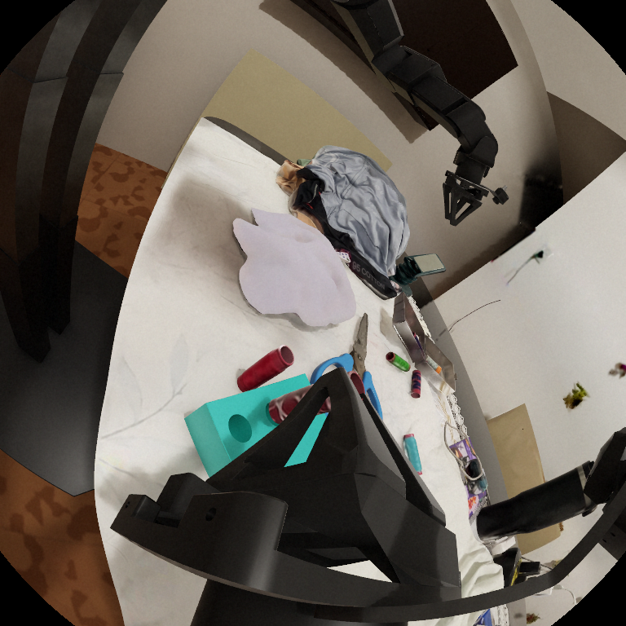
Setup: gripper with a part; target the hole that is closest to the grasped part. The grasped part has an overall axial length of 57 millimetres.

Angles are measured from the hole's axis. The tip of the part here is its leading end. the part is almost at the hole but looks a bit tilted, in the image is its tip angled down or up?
its tip is angled up.

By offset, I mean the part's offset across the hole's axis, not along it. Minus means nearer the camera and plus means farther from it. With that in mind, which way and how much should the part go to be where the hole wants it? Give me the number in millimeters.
+6.7 mm

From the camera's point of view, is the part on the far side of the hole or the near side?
The near side

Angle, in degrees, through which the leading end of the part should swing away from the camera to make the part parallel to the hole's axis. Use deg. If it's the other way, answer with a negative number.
3

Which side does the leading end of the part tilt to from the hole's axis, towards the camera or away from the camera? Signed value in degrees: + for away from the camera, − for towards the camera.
-3
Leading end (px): [276, 411]
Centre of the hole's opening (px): [275, 414]
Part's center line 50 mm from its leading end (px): [345, 390]
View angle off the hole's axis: 39°
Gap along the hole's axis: 10.3 mm
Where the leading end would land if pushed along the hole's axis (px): [267, 416]
